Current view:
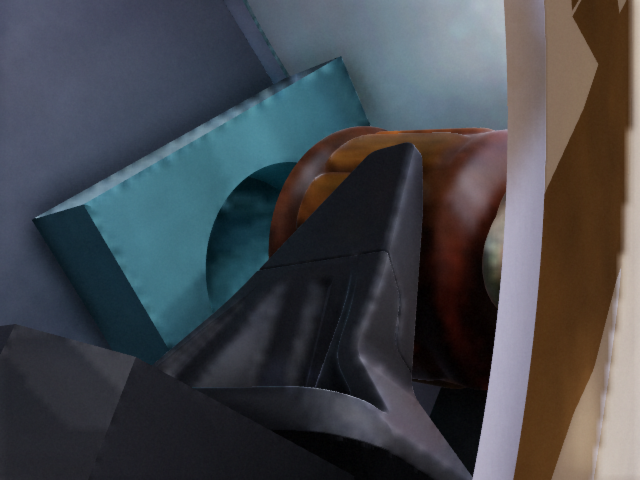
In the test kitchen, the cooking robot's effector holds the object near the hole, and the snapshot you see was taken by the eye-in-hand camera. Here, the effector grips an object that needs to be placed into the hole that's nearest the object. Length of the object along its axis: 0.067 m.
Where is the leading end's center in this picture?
(359, 250)

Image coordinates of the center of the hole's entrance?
(303, 275)

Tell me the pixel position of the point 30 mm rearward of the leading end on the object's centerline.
(460, 257)

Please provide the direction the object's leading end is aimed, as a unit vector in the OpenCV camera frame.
[-0.71, -0.04, 0.70]

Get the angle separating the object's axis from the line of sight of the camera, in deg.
49°

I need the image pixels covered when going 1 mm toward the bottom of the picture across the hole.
3.6

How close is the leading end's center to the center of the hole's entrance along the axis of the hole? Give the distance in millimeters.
22 mm

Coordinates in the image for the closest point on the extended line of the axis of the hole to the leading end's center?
(363, 269)

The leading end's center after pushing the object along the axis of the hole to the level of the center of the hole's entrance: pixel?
(299, 257)

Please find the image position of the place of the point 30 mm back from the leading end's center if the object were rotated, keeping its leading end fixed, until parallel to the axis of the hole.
(460, 238)

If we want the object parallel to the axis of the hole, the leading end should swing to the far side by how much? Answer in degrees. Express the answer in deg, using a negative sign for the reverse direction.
-1

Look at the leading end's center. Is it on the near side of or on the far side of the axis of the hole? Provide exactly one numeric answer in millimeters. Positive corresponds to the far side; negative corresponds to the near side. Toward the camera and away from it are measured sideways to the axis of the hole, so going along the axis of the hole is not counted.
-1

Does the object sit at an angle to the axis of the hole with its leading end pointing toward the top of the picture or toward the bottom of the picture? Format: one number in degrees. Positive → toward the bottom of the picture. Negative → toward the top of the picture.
-8

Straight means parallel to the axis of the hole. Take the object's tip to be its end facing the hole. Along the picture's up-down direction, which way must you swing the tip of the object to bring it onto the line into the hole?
Downward

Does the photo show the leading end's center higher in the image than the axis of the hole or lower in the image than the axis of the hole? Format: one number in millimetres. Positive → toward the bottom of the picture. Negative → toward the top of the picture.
-5
